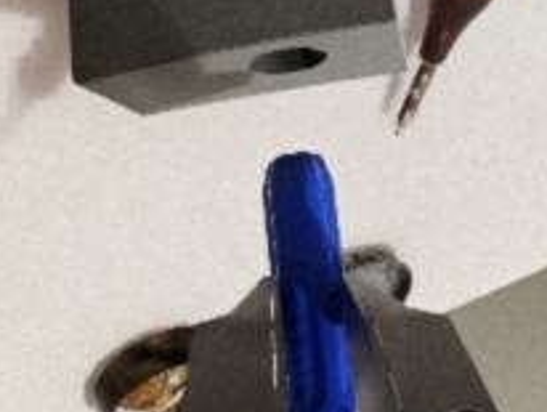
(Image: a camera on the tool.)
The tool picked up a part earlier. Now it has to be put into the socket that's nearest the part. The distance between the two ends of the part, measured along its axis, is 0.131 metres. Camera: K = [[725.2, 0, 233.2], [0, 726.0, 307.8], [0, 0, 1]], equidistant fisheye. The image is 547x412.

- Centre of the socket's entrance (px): (287, 61)
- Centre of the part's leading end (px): (294, 156)
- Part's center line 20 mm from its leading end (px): (305, 256)
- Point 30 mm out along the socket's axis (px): (304, 207)
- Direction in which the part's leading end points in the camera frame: [-0.10, -0.99, 0.05]
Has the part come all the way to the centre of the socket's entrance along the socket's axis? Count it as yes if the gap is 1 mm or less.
No
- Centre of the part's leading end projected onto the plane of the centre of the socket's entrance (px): (283, 62)
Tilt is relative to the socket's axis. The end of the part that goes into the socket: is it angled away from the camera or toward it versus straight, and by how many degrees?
Away from the camera, 3°
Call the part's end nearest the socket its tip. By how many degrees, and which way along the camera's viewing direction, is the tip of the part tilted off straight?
3° away from the camera
